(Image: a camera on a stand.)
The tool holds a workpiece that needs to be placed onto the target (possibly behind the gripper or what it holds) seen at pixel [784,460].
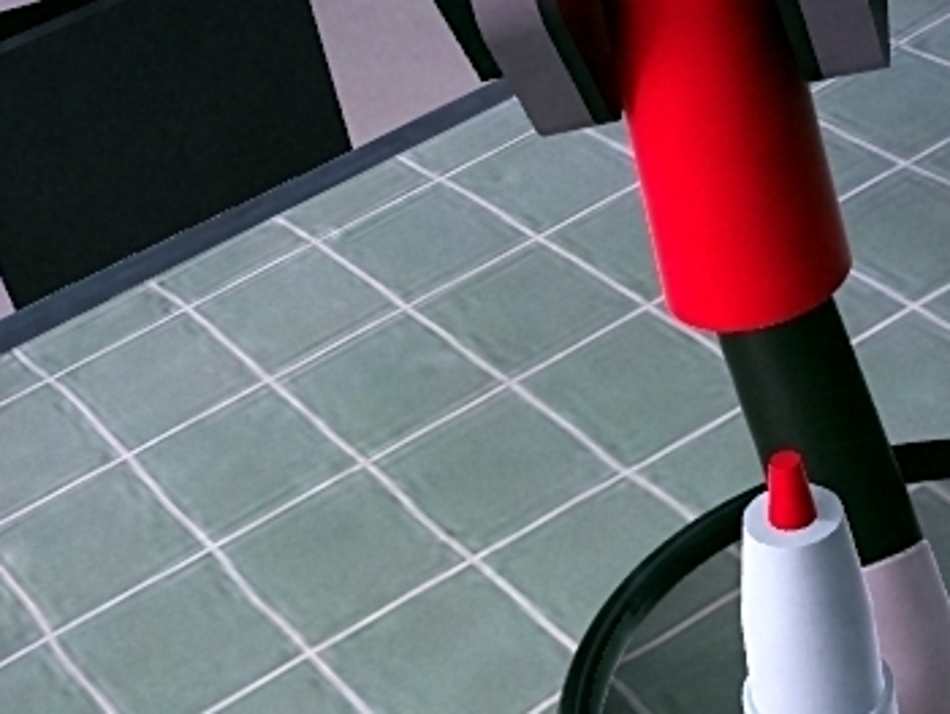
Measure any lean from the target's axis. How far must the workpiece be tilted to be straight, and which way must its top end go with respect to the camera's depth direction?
3 degrees, top end toward the camera

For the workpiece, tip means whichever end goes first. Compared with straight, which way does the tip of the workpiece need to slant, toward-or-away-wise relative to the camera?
Away from the camera

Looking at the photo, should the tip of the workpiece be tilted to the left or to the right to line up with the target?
To the left.
